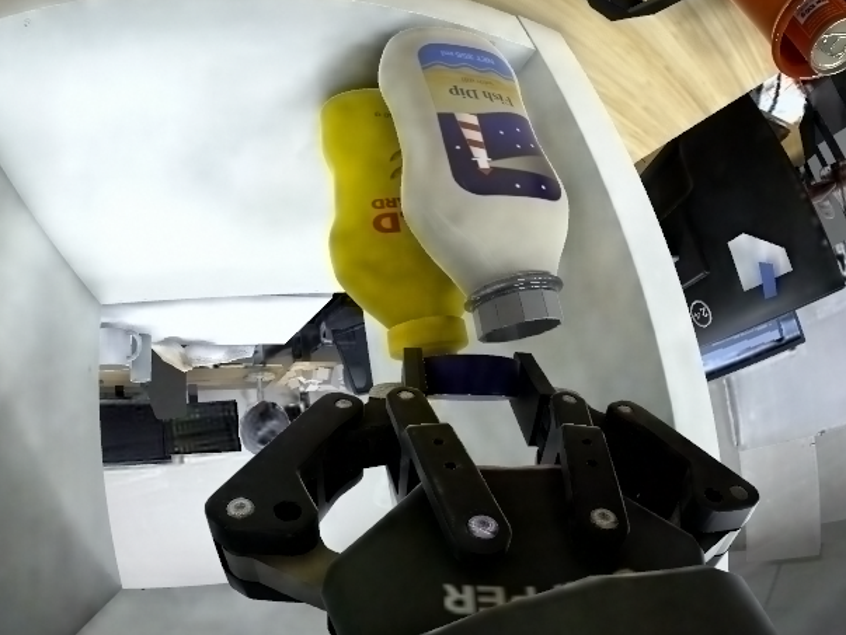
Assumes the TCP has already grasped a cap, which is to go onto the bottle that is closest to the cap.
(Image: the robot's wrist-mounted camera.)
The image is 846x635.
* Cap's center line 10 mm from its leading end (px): [468, 387]
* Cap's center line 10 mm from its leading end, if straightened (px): [473, 387]
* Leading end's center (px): [468, 362]

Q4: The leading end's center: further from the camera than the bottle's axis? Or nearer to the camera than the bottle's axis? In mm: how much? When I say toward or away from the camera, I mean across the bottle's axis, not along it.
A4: Unclear from this view: somewhere between 2.0 mm further and 13.0 mm further. I'd look again from closer, or from another side.
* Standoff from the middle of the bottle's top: 6.6 mm
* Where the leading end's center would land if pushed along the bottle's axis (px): [465, 346]
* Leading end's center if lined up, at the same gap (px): [525, 348]

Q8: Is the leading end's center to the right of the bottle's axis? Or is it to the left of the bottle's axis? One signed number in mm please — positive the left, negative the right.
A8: 22.7

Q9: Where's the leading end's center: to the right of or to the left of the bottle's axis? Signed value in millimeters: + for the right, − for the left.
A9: -22.7
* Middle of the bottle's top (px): [521, 331]

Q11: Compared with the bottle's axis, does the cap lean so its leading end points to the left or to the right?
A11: Right
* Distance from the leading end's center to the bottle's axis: 23.3 mm
